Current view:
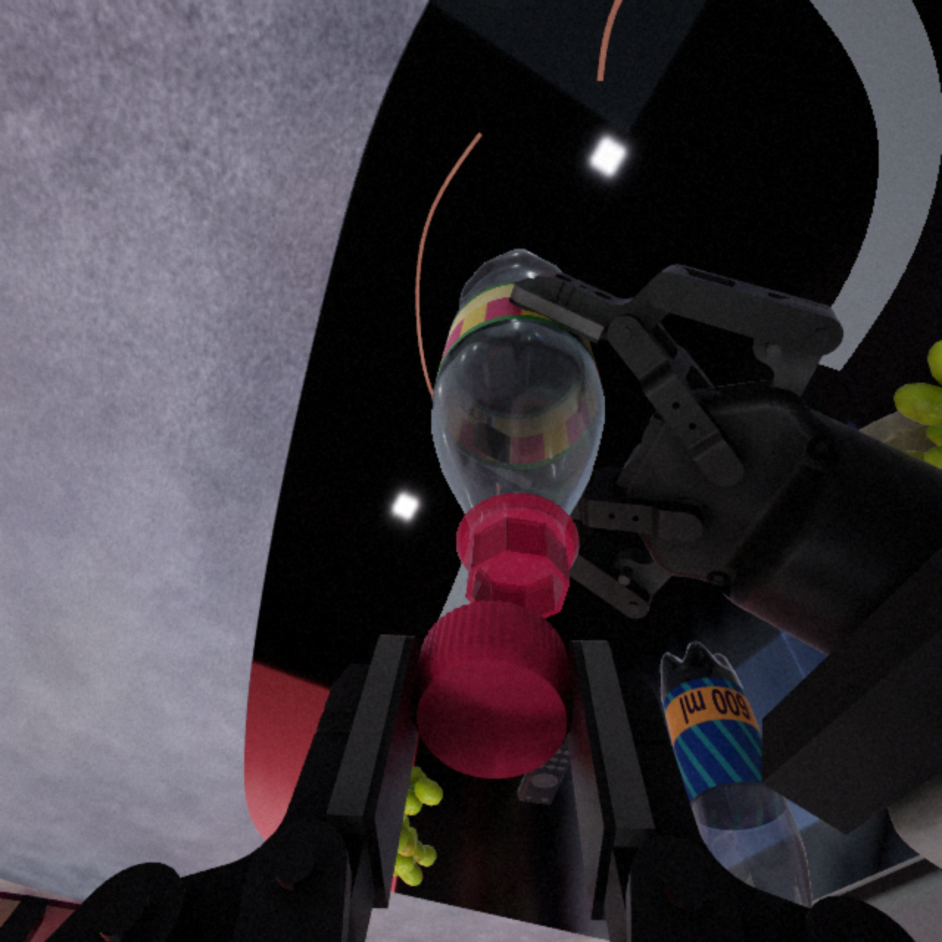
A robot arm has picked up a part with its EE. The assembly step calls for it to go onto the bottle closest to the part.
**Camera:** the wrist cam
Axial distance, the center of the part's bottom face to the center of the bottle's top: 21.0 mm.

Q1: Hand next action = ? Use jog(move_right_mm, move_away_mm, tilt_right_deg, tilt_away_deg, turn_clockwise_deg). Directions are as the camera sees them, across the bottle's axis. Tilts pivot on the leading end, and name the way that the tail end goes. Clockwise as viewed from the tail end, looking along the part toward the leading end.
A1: jog(5.1, -0.1, 0, 13, 0)
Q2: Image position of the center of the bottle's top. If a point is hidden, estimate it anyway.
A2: [517, 590]
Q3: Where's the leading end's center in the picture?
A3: [493, 663]
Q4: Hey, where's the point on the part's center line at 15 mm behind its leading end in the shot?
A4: [491, 717]
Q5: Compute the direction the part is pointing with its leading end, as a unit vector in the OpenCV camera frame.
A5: [0.06, -0.34, 0.94]
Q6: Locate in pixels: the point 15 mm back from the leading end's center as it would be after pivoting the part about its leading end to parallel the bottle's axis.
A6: [491, 730]
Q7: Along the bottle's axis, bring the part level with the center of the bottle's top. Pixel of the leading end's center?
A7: [495, 590]
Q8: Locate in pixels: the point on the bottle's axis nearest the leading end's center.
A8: [518, 663]
